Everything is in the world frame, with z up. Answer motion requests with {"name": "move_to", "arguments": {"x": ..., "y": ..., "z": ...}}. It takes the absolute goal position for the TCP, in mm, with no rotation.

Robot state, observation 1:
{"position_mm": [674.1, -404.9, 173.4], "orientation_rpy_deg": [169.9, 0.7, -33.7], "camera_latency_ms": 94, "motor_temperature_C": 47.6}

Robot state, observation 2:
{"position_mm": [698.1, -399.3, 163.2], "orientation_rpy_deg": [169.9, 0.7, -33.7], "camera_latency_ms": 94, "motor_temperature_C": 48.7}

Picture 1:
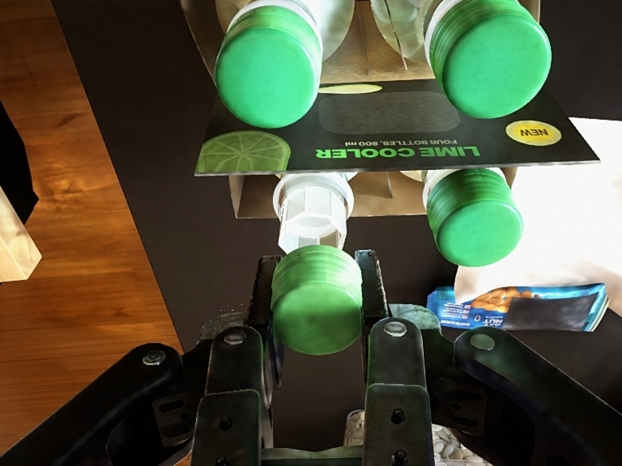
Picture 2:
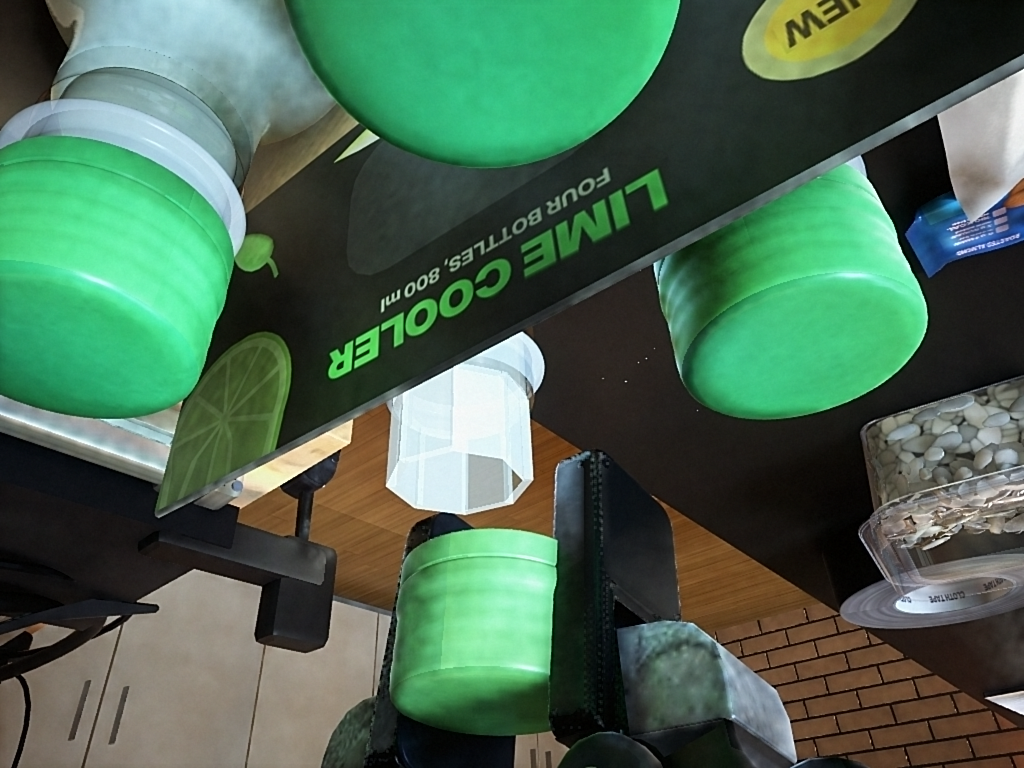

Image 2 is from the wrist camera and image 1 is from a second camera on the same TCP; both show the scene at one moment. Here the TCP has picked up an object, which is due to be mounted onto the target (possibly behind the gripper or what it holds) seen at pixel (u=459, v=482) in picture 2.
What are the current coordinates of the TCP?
[698.1, -399.3, 163.2]
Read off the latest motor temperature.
48.7 C
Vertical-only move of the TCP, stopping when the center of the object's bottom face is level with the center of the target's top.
{"name": "move_to", "arguments": {"x": 698.1, "y": -399.3, "z": 151.0}}
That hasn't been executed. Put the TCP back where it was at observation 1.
{"name": "move_to", "arguments": {"x": 674.1, "y": -404.9, "z": 173.4}}
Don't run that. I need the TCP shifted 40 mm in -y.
{"name": "move_to", "arguments": {"x": 698.1, "y": -439.3, "z": 163.2}}
